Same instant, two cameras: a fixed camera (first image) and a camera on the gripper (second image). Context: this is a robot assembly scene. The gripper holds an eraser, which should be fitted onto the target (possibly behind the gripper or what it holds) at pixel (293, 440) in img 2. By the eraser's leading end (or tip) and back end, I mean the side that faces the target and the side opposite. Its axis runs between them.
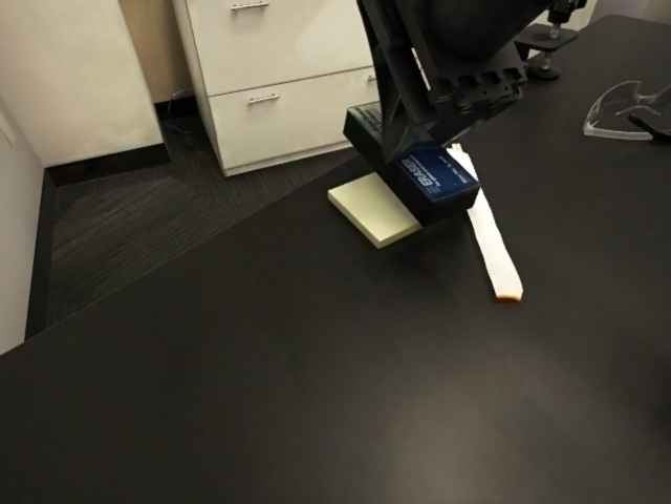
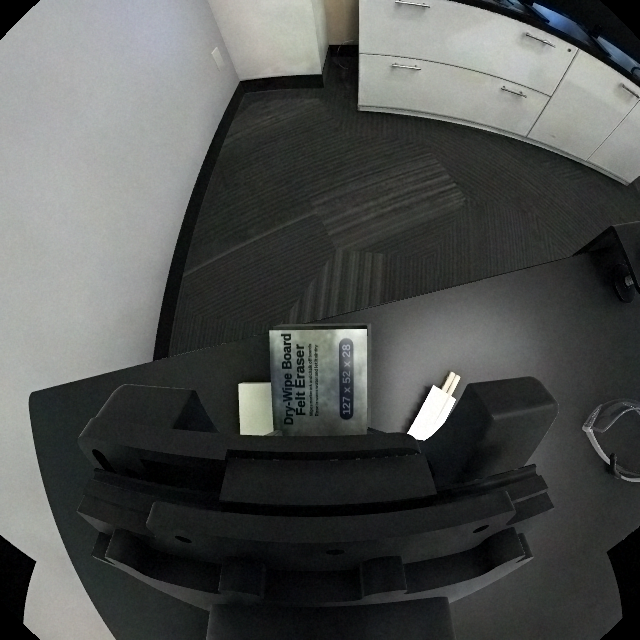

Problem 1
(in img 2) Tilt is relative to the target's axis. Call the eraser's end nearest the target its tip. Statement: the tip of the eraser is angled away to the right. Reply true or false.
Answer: false
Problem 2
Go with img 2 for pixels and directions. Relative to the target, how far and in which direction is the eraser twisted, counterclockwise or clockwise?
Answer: It's twisted 2° clockwise.
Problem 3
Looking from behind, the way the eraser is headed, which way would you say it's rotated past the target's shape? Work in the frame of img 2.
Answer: Clockwise.
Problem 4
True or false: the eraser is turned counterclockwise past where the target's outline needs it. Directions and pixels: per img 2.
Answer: False
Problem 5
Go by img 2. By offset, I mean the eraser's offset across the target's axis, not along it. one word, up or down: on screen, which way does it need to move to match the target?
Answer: down
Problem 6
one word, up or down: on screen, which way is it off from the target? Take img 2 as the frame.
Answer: up
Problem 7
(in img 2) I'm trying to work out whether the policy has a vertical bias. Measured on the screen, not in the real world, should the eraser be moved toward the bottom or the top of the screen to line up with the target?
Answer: Bottom
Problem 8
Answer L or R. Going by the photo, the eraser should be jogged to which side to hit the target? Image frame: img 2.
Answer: L
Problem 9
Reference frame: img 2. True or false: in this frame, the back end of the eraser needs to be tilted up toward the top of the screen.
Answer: True
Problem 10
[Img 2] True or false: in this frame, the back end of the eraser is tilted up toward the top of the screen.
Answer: False
